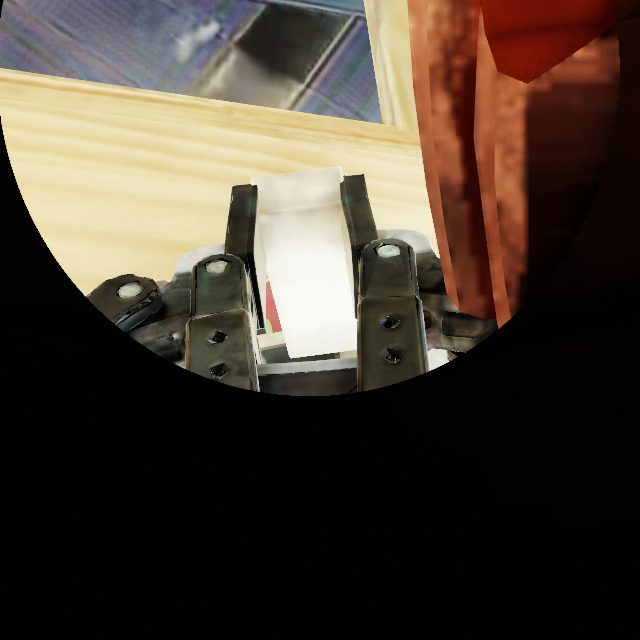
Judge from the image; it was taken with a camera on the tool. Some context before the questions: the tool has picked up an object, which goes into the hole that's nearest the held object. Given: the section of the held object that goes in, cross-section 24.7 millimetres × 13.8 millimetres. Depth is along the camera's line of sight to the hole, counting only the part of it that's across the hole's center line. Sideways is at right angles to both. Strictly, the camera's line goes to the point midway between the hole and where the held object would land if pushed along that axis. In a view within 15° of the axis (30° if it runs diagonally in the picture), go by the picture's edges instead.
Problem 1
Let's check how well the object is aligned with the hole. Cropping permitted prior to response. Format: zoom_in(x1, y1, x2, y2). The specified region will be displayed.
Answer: zoom_in(180, 200, 460, 480)
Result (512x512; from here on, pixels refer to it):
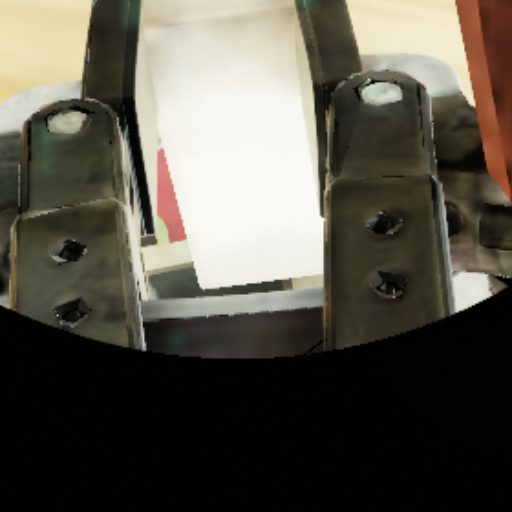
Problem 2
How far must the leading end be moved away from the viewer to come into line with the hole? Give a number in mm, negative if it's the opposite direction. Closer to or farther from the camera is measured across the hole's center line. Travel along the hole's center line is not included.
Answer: -1.9
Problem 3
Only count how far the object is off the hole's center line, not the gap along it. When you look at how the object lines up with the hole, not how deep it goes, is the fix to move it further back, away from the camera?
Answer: No
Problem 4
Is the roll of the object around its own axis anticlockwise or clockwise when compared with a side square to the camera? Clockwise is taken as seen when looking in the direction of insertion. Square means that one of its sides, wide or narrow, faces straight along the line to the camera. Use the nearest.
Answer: Clockwise
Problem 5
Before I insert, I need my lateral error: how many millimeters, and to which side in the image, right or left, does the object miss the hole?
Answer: 11.9 mm, right
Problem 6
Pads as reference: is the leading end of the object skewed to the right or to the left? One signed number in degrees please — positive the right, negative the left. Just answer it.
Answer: 2.3
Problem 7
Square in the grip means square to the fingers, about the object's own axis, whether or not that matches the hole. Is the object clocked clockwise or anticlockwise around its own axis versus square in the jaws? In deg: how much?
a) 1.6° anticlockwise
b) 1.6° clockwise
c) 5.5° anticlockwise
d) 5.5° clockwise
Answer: a
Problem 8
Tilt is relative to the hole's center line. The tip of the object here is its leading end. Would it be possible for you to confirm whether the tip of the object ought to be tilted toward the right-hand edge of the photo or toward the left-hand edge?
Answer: It ought to be tilted toward the right-hand edge.
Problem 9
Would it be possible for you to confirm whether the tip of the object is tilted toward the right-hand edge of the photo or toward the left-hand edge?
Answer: It is tilted toward the left-hand edge.
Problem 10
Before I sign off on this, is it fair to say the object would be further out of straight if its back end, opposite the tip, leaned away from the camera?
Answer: Yes
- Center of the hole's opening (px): [215, 298]
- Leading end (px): [261, 251]
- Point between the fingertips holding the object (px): [223, 20]
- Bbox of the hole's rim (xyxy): [145, 249, 288, 348]
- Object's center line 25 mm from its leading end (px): [248, 178]
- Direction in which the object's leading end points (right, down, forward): [0.09, 0.54, 0.84]
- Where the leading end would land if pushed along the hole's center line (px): [267, 265]
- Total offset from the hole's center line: 12.0 mm
